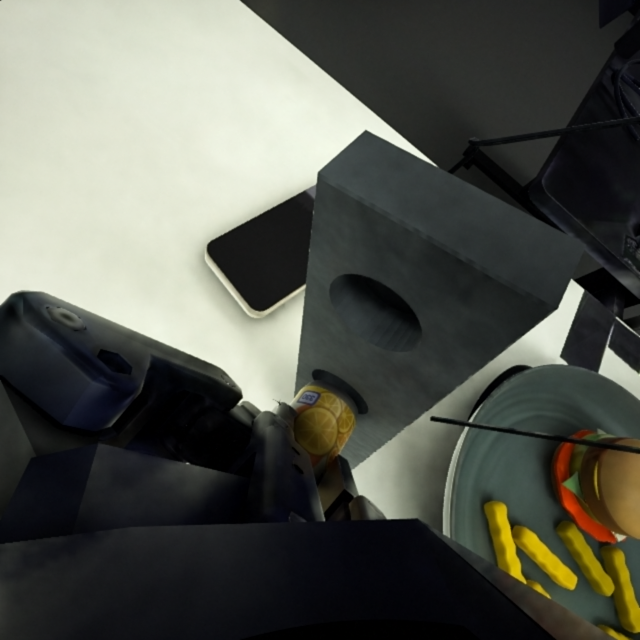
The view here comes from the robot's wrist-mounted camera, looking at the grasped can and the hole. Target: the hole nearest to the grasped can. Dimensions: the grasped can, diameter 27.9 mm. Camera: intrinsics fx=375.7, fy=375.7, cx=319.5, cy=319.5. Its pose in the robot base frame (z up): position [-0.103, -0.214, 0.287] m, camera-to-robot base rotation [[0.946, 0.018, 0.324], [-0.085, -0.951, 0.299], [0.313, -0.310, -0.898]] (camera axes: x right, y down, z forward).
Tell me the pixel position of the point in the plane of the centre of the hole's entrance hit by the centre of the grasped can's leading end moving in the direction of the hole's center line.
(336, 396)
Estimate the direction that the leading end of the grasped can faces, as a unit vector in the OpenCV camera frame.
[0.50, -0.57, 0.65]
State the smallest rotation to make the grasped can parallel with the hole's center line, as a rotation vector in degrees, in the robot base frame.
[11, -10, 1]
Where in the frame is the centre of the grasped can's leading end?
(331, 402)
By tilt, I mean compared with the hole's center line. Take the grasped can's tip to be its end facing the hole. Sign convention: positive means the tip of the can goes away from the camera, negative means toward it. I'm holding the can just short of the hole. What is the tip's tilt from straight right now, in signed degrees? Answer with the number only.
14
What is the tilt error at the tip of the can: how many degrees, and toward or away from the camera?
14° away from the camera
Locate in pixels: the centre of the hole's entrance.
(339, 392)
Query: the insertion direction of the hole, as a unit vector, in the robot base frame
[0.68, 0.74, 0.00]
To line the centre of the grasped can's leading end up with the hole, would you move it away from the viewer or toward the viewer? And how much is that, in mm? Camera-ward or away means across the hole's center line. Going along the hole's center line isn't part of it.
6.5 mm toward
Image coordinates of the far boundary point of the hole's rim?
(333, 400)
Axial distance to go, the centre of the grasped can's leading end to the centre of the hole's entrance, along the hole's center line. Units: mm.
3.5 mm
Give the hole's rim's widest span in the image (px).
69
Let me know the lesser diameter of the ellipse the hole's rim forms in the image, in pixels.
23
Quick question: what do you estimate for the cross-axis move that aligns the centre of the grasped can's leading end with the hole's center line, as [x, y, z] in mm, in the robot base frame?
[-0.9, 0.8, 6.4]
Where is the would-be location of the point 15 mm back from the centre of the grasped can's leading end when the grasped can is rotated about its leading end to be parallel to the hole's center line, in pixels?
(311, 430)
